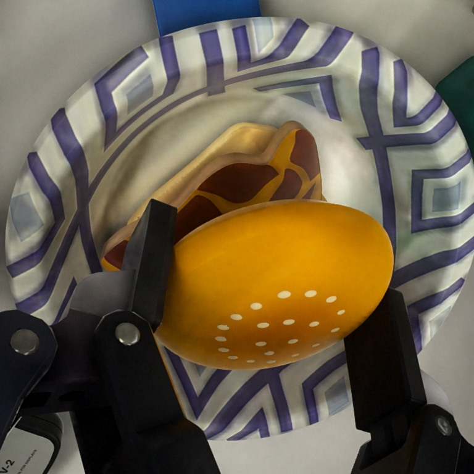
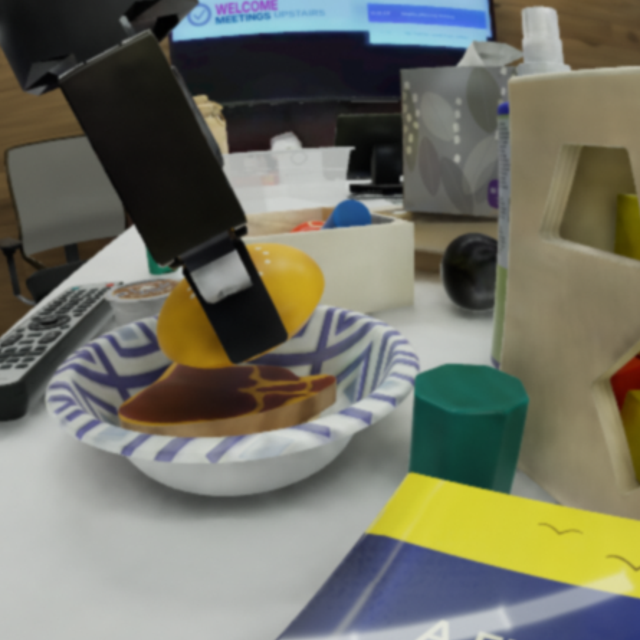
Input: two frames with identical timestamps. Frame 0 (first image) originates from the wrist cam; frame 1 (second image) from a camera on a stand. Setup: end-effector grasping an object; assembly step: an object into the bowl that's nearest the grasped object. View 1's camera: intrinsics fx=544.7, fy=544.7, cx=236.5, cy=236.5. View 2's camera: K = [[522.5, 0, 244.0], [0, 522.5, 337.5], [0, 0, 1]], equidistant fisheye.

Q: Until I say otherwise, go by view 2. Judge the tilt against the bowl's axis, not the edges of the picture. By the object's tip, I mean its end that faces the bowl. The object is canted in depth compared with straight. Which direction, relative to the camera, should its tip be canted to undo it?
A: Toward the camera

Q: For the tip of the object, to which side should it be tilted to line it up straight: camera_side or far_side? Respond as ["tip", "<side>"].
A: ["tip", "camera_side"]

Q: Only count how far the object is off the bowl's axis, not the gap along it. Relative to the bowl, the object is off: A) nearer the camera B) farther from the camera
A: B

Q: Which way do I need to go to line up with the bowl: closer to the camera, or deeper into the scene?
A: Closer to the camera.

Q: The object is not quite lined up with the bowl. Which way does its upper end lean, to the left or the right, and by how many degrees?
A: To the left, 18°

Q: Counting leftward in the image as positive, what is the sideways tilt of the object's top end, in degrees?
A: 18°

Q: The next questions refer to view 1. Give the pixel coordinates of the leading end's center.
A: (264, 274)

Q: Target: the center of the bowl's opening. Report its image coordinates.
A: (256, 273)

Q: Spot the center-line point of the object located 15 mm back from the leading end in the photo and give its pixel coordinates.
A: (277, 318)

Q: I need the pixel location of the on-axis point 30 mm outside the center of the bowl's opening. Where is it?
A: (276, 330)

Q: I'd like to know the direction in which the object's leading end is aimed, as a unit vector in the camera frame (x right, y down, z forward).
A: [-0.19, -0.76, 0.62]

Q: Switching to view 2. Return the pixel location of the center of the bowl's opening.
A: (229, 351)

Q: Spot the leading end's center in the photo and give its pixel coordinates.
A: (243, 315)

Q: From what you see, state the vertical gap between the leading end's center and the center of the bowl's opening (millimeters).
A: 14

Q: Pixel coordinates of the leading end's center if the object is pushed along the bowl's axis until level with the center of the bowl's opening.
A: (246, 346)

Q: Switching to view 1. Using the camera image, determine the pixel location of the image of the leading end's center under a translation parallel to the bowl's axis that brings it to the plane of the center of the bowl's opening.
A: (256, 251)

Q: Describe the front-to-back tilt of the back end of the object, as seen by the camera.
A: Leaning away from the camera

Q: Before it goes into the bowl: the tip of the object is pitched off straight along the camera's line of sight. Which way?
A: Toward the lens
